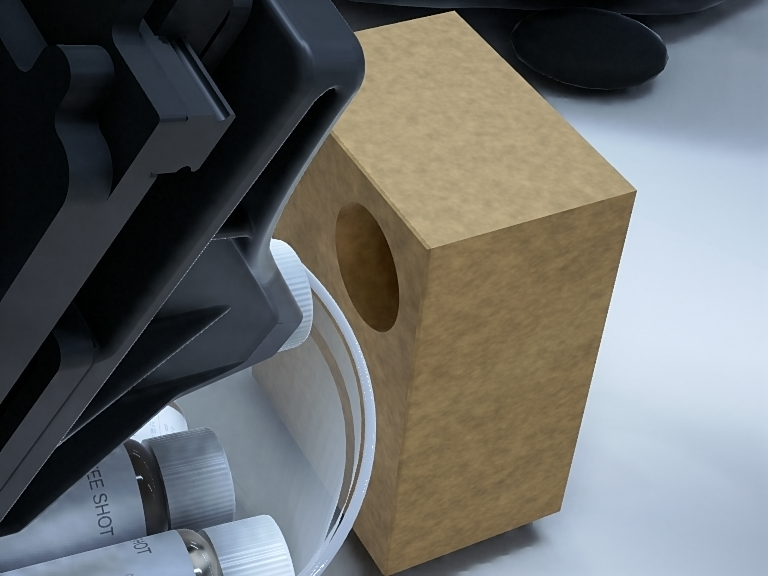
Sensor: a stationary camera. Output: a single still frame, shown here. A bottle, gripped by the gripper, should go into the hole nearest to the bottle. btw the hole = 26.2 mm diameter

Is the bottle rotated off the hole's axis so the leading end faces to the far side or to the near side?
far side
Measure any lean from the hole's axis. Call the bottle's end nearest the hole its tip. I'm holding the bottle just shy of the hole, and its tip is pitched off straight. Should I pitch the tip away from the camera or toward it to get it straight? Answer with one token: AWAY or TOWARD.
TOWARD
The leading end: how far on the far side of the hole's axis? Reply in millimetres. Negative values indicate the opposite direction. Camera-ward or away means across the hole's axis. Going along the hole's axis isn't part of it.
+1.7
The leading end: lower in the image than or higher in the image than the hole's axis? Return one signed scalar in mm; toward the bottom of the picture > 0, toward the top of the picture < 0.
+0.5
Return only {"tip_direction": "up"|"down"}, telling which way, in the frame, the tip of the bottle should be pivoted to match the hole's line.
{"tip_direction": "up"}
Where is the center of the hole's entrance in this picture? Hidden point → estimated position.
(366, 267)
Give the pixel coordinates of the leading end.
(286, 292)
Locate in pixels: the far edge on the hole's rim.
(341, 274)
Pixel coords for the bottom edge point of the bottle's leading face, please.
(299, 346)
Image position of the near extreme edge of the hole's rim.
(393, 259)
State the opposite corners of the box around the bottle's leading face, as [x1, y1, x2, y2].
[259, 238, 315, 345]
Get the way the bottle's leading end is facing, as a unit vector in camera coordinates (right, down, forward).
[0.83, -0.20, 0.51]
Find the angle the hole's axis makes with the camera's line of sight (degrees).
66
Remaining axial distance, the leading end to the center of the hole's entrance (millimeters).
16.6 mm
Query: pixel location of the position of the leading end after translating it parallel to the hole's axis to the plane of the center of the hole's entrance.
(363, 270)
